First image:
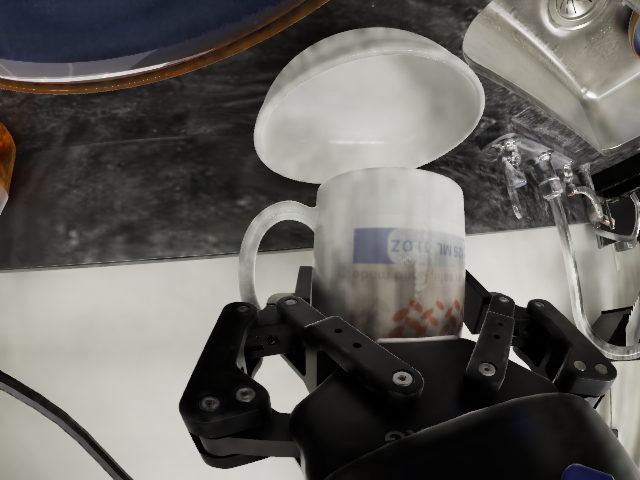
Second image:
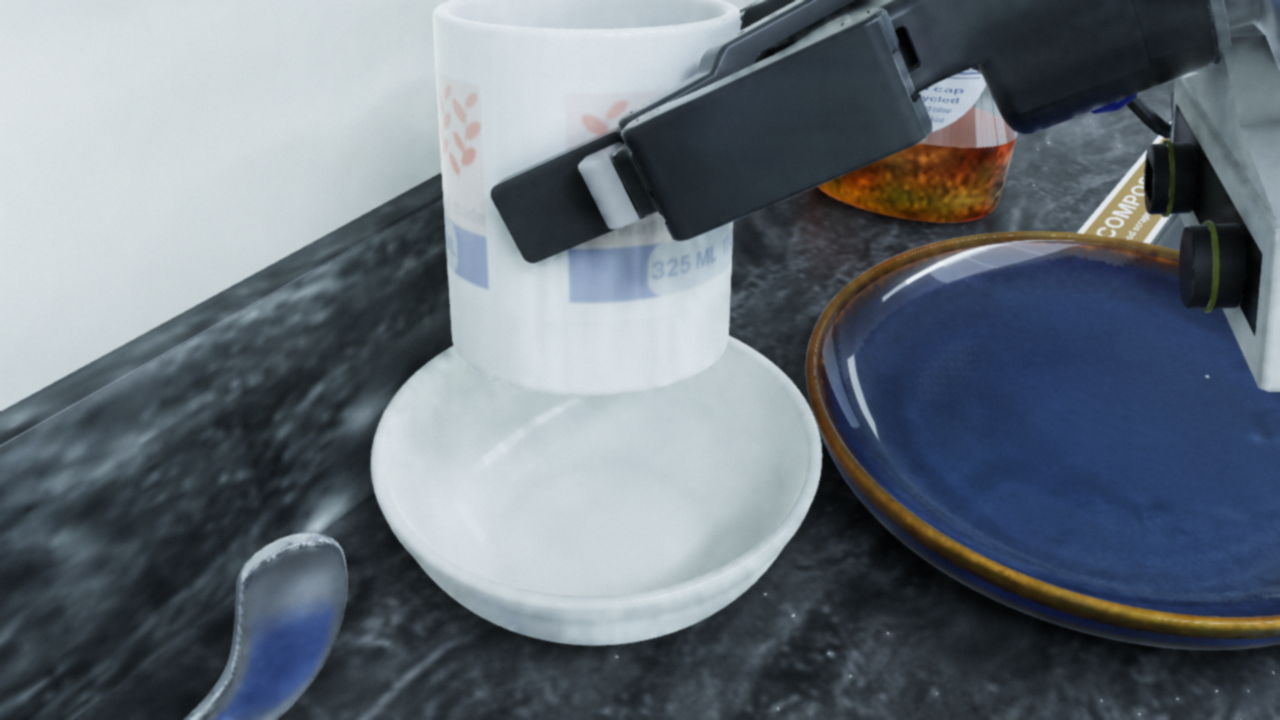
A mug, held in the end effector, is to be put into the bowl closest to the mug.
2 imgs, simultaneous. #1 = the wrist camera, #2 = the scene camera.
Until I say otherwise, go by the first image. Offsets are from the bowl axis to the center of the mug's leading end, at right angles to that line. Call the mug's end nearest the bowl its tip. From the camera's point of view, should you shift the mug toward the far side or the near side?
The near side
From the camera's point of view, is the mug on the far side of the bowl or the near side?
The far side
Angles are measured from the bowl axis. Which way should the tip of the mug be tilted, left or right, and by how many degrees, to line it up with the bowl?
Left, 12.8 degrees
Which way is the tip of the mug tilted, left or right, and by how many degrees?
Right, 12.8 degrees
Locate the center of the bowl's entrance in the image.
[374, 137]
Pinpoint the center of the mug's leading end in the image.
[390, 194]
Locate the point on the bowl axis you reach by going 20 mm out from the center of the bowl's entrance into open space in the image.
[382, 166]
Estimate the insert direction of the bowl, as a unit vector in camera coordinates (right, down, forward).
[-0.16, -0.97, 0.21]
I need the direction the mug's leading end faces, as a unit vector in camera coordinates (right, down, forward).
[0.06, -0.99, 0.15]
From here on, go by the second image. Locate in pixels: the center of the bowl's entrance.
[596, 434]
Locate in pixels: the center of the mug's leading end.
[591, 338]
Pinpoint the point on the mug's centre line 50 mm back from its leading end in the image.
[589, 174]
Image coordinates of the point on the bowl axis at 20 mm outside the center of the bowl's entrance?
[595, 384]
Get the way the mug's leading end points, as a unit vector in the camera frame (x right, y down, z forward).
[-0.01, 0.91, 0.41]
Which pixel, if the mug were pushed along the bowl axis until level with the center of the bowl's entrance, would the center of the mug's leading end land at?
[593, 434]
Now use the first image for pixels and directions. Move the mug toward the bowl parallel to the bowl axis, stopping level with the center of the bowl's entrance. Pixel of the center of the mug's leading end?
[375, 138]
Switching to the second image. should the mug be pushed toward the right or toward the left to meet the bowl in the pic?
toward the right
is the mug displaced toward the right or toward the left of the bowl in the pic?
toward the left
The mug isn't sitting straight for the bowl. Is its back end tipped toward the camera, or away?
Away
